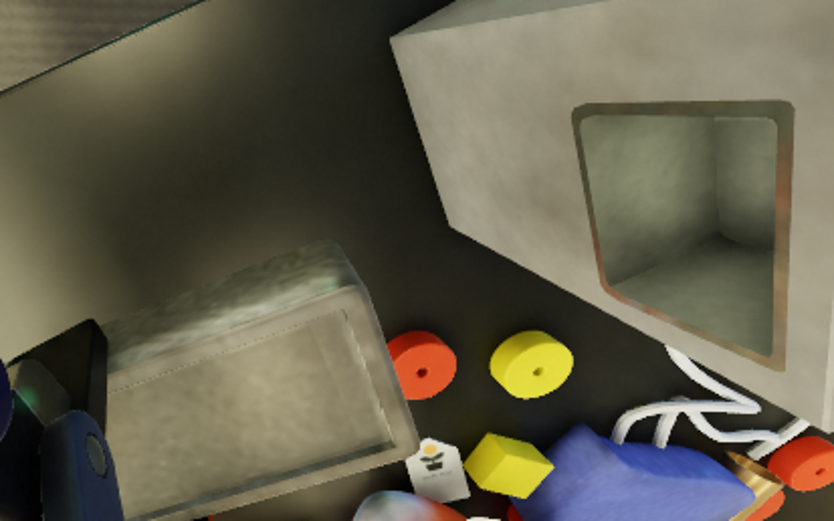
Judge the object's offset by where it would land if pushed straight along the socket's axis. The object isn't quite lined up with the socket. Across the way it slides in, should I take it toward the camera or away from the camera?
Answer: away
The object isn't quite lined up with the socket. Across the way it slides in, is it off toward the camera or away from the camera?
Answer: toward
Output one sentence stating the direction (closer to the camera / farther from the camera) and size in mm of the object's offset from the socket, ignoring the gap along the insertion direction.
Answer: The object is 2.2 mm closer to the camera.
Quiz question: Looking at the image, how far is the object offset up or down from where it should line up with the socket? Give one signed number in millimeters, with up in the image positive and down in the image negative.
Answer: +4.5 mm
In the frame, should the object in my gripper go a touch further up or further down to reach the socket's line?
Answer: down
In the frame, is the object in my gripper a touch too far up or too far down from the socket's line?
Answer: up
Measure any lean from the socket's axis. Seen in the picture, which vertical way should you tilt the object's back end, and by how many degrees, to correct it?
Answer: Down, 7.6°
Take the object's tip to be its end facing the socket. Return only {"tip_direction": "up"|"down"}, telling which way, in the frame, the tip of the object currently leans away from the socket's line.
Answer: {"tip_direction": "down"}
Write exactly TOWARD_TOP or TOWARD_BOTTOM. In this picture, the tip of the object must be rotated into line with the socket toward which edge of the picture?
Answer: TOWARD_TOP
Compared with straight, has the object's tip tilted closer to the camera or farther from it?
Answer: Closer to the camera.
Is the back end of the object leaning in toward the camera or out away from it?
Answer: away
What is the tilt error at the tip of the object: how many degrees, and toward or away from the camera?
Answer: 2.6° toward the camera
